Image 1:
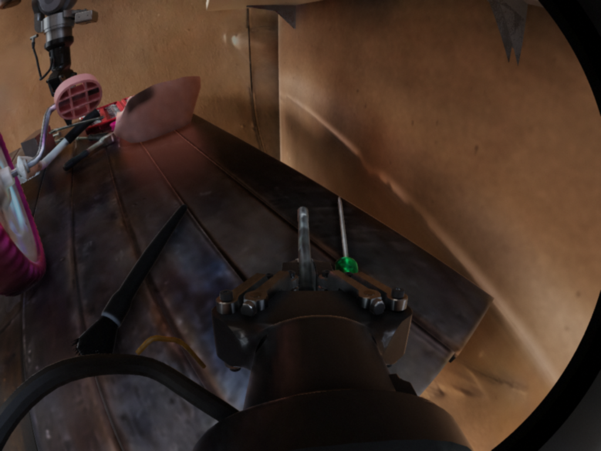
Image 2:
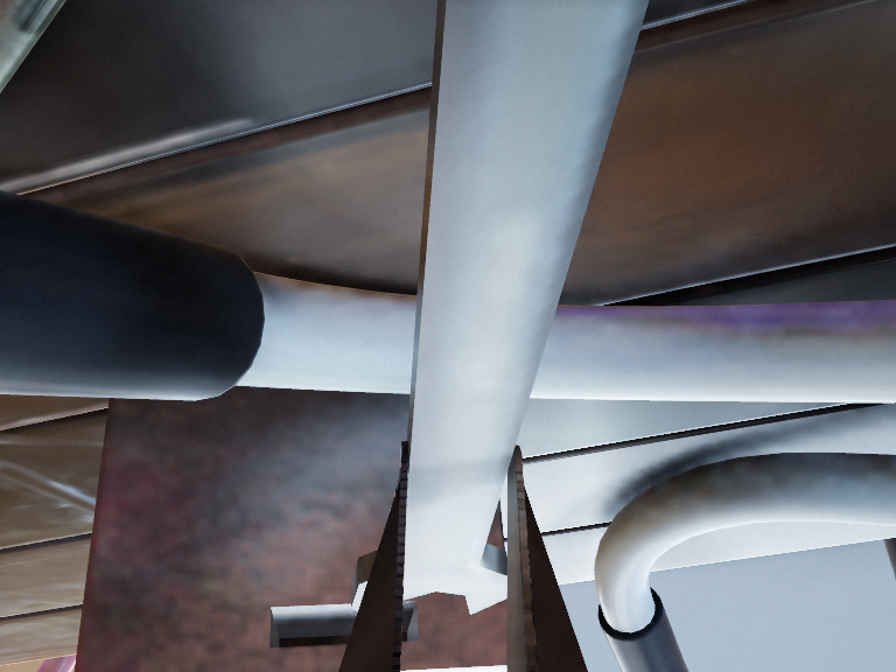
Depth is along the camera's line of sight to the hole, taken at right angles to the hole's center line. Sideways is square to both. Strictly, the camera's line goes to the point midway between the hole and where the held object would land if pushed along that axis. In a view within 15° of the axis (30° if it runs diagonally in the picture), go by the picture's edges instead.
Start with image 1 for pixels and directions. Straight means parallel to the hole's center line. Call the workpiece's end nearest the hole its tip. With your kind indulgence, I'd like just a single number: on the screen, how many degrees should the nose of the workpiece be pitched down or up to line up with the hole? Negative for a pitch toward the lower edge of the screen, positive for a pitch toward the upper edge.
-3°
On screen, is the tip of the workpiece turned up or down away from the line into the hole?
up
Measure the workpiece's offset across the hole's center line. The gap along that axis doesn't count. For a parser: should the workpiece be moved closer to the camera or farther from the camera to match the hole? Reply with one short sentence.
It should be moved farther from the camera.
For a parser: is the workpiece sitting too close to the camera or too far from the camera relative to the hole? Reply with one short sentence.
It is too close to the camera.
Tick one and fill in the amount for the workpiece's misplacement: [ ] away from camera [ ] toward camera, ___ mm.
Toward camera, 14.2 mm
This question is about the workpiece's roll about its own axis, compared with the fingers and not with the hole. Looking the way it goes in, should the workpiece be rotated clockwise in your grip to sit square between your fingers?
Yes
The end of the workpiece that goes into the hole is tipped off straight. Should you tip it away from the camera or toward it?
away
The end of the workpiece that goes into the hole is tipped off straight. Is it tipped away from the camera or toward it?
toward
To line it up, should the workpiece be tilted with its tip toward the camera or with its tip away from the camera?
Tilt it 2° with its tip away from the camera.
